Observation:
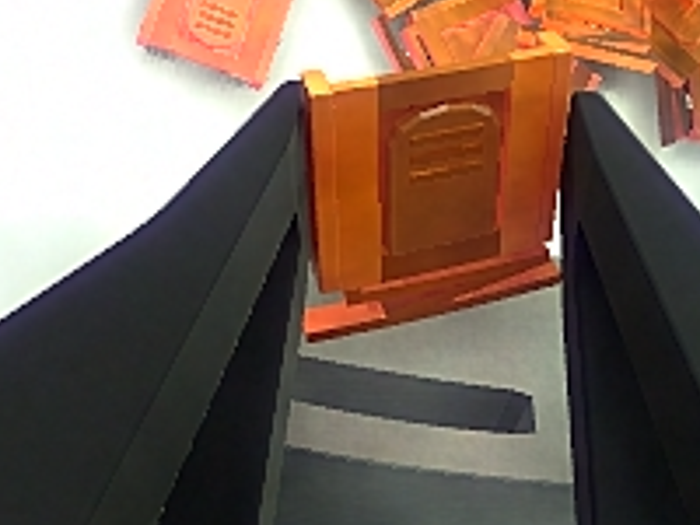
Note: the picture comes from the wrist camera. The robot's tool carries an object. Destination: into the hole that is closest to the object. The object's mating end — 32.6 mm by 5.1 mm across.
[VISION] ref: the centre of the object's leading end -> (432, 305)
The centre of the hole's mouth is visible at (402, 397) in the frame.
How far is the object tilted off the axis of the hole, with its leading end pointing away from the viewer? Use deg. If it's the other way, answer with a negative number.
3
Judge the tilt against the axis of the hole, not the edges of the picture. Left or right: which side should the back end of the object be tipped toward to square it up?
Right
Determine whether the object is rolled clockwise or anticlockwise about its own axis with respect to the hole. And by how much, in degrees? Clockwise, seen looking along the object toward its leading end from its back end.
20° anticlockwise
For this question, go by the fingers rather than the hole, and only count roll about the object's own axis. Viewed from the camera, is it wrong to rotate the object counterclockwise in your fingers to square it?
Yes
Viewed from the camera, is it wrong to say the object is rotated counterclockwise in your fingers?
No
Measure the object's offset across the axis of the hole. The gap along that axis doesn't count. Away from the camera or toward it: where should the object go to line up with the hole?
Toward it
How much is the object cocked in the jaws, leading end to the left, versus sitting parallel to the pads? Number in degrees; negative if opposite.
0
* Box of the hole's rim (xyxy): [266, 353, 536, 434]
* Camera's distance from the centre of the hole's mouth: 13.6 cm
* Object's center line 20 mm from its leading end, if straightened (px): (476, 185)
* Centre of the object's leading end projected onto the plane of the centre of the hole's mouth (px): (402, 384)
